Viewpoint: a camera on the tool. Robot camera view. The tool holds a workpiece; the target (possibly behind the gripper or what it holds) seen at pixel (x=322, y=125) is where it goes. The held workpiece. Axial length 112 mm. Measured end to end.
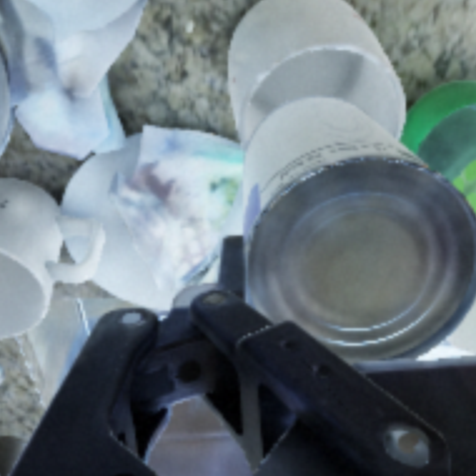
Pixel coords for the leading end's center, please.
[315, 168]
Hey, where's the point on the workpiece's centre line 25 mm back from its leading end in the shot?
[322, 183]
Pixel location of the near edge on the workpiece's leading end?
[291, 100]
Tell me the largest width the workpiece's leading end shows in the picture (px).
146
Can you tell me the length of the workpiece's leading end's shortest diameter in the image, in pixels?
137
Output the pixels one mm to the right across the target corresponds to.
1.9
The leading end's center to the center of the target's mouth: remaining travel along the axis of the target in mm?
Unclear at this size: probably 10 to 37 mm. A closer look would help.
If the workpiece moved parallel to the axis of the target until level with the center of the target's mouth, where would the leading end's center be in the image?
[310, 151]
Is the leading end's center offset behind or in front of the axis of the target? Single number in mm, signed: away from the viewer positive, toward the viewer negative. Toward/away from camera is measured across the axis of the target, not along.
13.0
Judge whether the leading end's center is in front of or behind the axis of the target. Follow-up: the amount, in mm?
13.0 mm behind
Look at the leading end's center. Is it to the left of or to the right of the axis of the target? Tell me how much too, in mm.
10.5 mm left
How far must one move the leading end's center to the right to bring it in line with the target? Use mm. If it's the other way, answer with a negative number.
10.5
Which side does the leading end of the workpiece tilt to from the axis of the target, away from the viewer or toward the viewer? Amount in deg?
15° away
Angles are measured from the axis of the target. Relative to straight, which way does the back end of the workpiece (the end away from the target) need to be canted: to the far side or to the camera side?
Far side
